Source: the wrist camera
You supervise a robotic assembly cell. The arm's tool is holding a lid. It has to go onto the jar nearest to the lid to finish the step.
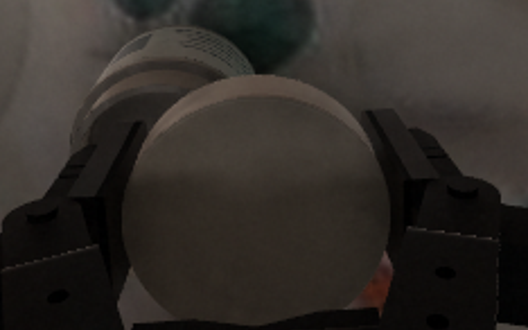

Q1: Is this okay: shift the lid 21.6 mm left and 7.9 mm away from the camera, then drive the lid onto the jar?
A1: Yes. It's already straight, so go ahead.

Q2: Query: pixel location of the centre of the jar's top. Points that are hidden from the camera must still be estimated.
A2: [160, 171]

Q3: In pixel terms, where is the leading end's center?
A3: [257, 192]

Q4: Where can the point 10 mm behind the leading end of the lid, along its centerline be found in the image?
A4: [257, 218]

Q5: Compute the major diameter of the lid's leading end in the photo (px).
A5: 248 px

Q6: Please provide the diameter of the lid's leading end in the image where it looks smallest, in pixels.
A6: 227 px

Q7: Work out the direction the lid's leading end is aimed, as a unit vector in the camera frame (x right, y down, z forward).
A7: [-0.05, -0.20, 0.98]

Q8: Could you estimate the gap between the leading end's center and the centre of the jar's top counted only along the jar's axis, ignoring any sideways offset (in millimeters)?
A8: 19.5 mm

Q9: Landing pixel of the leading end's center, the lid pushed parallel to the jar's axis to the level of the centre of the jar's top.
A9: [256, 152]

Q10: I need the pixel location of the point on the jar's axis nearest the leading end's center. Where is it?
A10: [147, 214]

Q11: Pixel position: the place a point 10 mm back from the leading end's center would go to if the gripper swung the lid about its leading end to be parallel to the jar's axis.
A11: [257, 218]
